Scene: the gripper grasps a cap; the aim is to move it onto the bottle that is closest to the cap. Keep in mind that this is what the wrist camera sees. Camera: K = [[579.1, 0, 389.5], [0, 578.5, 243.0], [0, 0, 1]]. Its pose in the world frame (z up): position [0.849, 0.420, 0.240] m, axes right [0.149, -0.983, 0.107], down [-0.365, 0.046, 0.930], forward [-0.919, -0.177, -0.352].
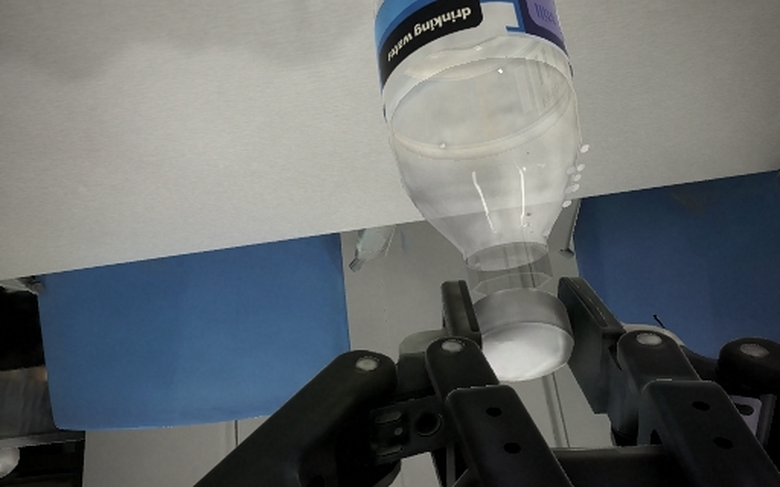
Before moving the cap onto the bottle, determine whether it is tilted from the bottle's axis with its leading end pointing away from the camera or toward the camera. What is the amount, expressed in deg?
away, 23.3°
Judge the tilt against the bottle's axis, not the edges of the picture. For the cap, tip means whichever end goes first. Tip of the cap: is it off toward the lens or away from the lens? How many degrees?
Away from the lens, 23.3°
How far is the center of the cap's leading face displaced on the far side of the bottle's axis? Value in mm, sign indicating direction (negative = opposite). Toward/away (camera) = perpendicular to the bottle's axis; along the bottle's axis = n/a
-2
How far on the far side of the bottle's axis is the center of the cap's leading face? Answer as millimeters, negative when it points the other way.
-2
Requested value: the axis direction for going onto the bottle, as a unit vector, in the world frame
[0.00, 0.00, -1.00]
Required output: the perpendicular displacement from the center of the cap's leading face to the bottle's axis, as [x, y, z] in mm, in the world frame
[-1.6, -1.9, 0.0]
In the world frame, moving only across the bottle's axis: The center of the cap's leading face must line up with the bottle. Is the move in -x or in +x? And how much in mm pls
-x, 2 mm
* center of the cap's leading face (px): [513, 318]
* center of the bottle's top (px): [511, 284]
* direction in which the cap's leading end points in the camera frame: [-0.01, -0.73, 0.69]
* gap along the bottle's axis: 11 mm
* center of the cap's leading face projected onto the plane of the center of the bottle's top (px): [507, 283]
